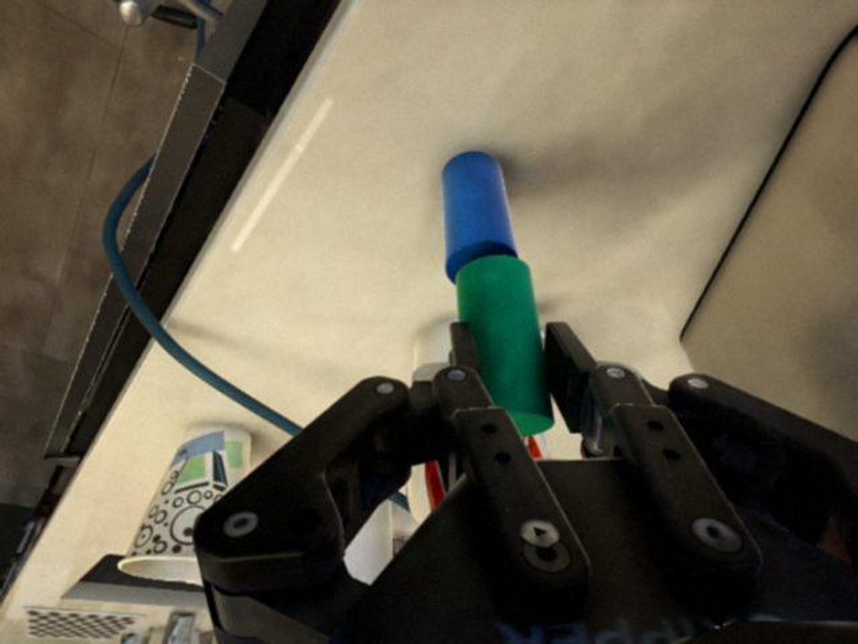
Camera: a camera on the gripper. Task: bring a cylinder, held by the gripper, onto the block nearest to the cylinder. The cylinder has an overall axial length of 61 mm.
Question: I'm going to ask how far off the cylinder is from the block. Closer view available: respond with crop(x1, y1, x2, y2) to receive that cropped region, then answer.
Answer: crop(340, 190, 610, 460)
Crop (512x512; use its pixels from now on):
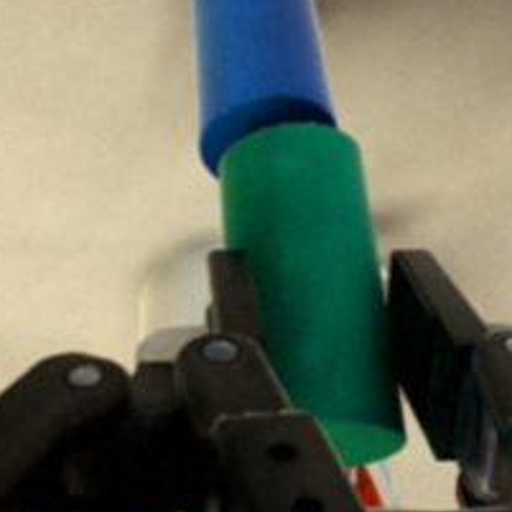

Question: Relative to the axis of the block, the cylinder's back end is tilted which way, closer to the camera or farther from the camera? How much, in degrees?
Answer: 10 degrees farther

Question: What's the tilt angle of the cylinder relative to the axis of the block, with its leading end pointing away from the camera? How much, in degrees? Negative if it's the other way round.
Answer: -10

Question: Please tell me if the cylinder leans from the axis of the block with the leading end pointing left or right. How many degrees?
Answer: 1 degree right

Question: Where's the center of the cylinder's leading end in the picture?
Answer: (289, 163)

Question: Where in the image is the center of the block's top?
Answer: (269, 147)

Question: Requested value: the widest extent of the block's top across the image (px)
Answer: 141

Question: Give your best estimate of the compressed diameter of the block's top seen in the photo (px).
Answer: 98

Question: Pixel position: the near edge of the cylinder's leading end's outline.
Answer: (284, 121)

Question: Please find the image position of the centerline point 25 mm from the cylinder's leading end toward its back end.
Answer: (301, 270)

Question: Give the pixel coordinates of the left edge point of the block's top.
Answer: (199, 157)

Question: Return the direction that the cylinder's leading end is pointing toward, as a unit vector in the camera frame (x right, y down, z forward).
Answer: [-0.03, -0.88, 0.48]

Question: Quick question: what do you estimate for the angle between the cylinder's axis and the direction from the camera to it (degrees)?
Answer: 57

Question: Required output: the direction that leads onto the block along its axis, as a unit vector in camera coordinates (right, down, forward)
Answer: [-0.02, -0.79, 0.62]

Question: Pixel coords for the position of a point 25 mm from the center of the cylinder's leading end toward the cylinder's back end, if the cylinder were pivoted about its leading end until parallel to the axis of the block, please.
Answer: (302, 258)

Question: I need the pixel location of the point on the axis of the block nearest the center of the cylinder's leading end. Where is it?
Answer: (271, 165)

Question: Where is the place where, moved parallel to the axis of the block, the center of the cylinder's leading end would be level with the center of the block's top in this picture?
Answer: (286, 145)
